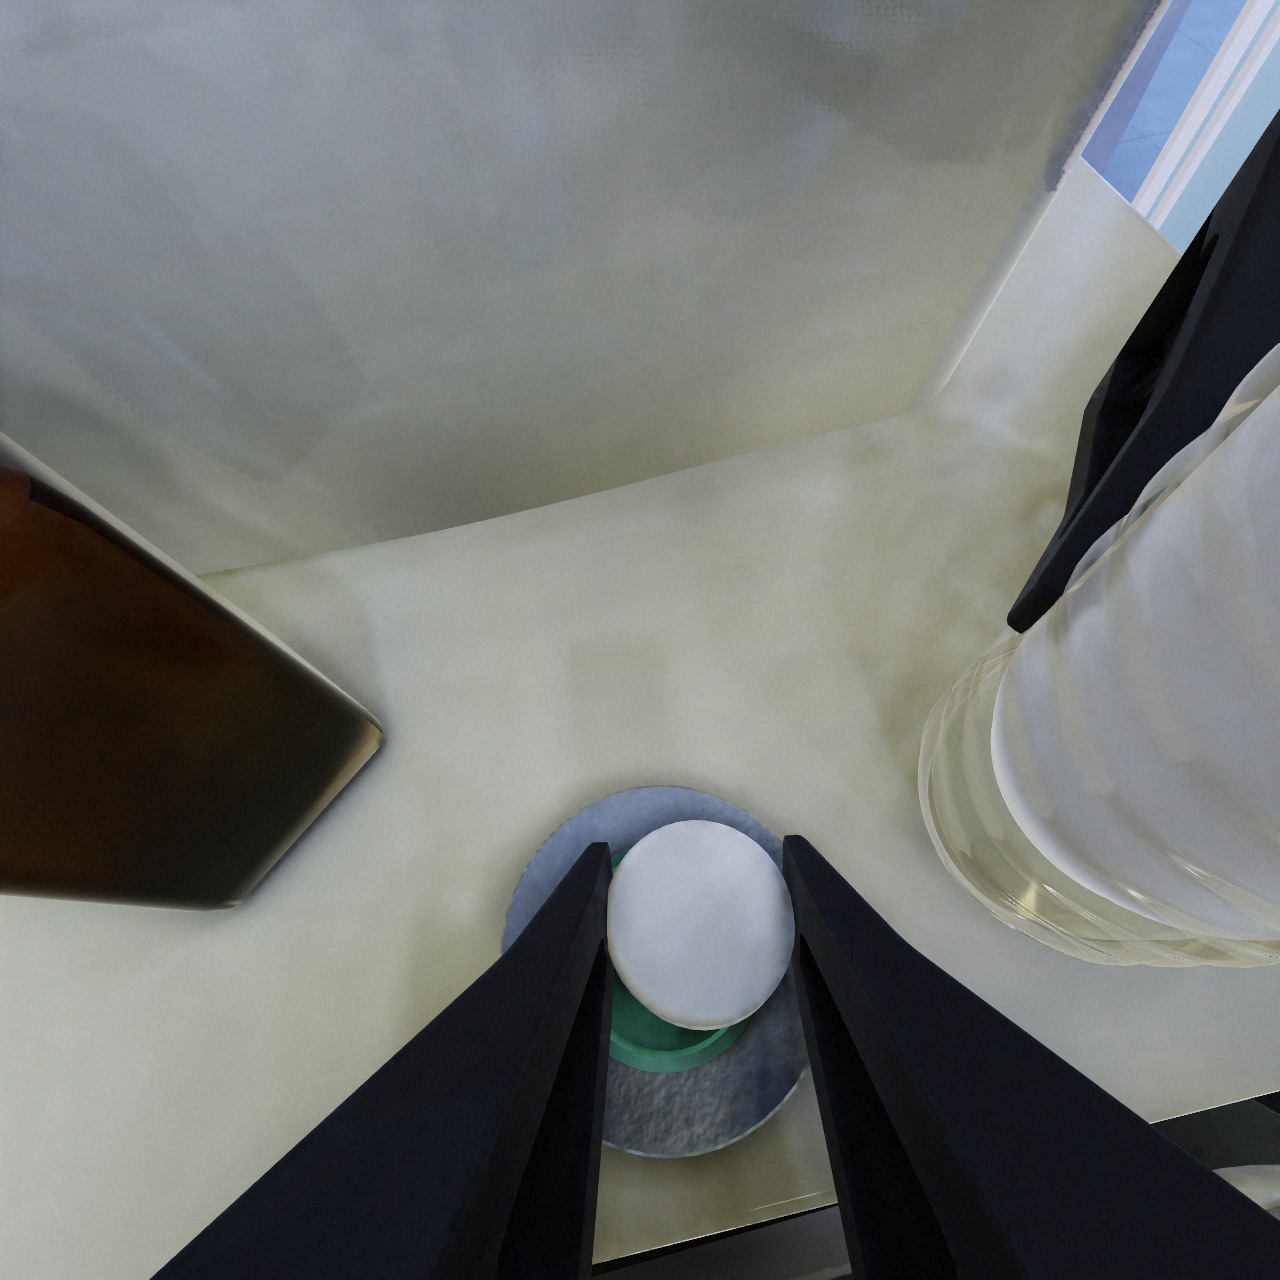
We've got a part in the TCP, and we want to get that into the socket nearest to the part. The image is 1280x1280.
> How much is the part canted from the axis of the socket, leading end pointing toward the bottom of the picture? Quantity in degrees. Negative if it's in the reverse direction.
6

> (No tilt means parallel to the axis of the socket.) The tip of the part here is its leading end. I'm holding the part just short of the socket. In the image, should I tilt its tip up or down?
Up

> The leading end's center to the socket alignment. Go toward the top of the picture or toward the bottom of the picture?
Down

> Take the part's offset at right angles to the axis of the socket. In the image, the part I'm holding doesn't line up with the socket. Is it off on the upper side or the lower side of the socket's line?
upper
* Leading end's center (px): x=699, y=928
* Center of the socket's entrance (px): x=660, y=949
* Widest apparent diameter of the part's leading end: 191 px
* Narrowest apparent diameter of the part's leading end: 173 px
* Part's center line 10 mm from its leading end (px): x=698, y=918
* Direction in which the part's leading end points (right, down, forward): [0.09, 0.54, 0.84]
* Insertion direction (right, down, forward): [0.09, 0.45, 0.89]

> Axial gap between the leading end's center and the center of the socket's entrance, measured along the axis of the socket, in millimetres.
Unclear when looking along the axis: about 0 to 12 mm. A look from the side would settle it.
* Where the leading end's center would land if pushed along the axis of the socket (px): x=699, y=928
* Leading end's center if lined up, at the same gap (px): x=659, y=949
